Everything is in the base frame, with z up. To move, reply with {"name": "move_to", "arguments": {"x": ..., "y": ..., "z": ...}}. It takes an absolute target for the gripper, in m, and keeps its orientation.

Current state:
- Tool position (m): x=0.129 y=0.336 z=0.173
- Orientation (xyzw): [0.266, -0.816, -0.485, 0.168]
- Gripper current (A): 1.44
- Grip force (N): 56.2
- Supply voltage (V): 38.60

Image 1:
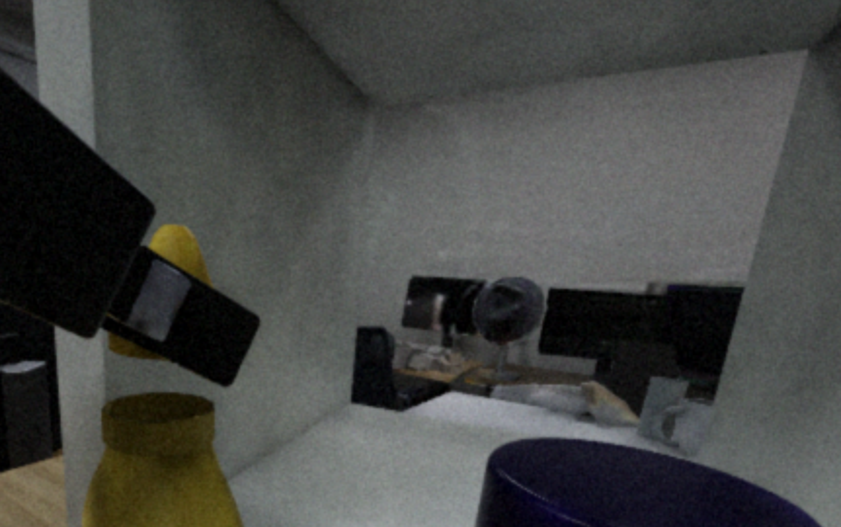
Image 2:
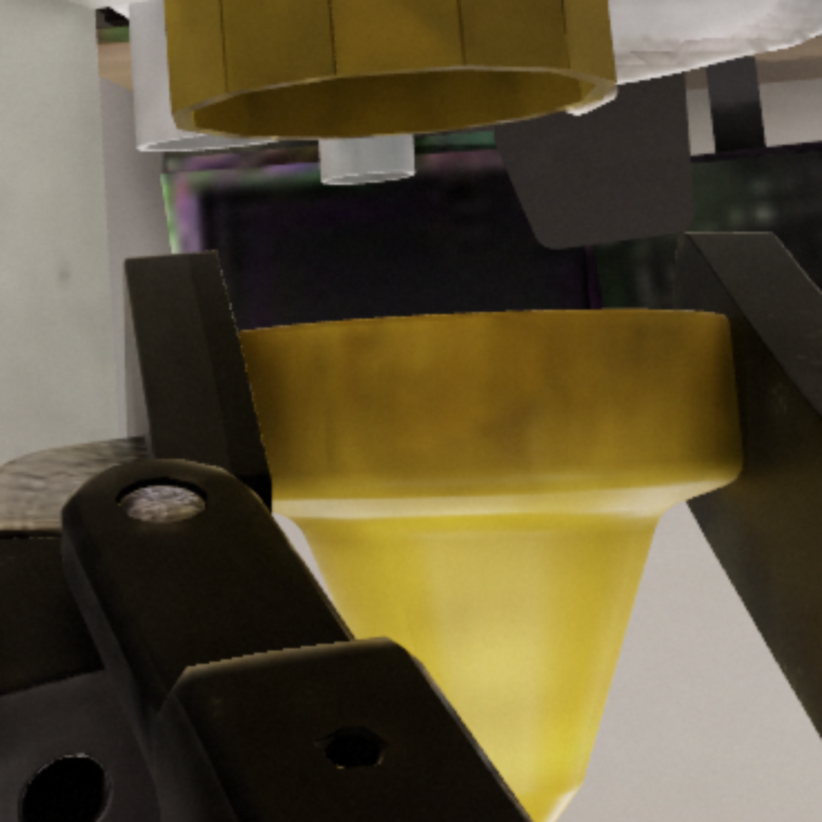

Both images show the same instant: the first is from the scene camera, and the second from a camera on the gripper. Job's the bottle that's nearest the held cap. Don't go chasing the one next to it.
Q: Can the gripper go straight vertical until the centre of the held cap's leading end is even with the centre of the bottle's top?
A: {"name": "move_to", "arguments": {"x": 0.129, "y": 0.336, "z": 0.157}}
